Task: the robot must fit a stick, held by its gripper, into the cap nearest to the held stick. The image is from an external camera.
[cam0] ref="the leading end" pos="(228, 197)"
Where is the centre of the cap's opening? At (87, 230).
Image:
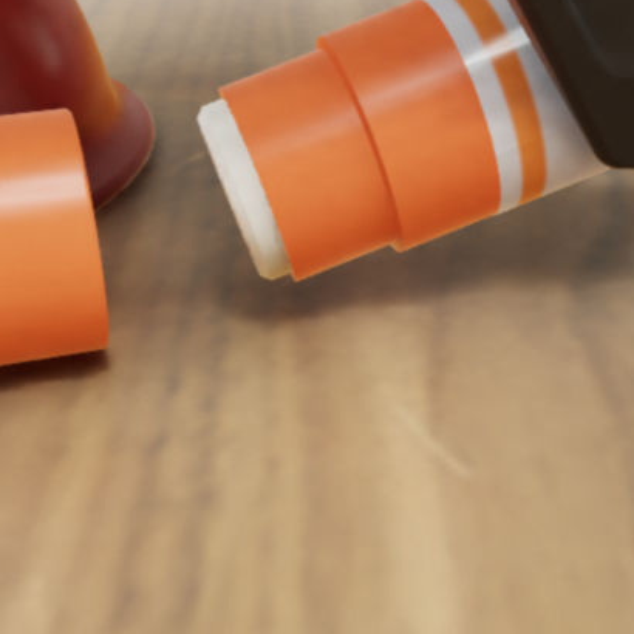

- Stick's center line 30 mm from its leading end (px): (472, 101)
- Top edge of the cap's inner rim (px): (69, 119)
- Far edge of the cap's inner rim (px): (81, 230)
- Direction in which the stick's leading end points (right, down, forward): [-0.93, 0.37, -0.06]
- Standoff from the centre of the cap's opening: 16.1 mm
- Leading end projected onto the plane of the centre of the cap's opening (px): (84, 216)
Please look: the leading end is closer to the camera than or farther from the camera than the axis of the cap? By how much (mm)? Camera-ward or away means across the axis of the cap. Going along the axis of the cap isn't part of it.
Can't tell exactly from this view: probably between 6.0 mm closer and 5.0 mm farther. A closer look or another angle would help.
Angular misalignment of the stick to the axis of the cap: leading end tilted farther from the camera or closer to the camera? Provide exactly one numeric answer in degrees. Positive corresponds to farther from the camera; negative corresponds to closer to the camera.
10.1
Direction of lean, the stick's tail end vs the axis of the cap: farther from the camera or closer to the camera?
Closer
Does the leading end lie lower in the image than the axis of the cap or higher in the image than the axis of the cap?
Higher
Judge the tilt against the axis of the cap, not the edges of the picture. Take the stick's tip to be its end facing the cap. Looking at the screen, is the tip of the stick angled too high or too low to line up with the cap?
Too low
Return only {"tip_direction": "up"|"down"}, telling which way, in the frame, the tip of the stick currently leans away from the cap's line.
{"tip_direction": "down"}
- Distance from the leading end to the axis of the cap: 1.9 mm
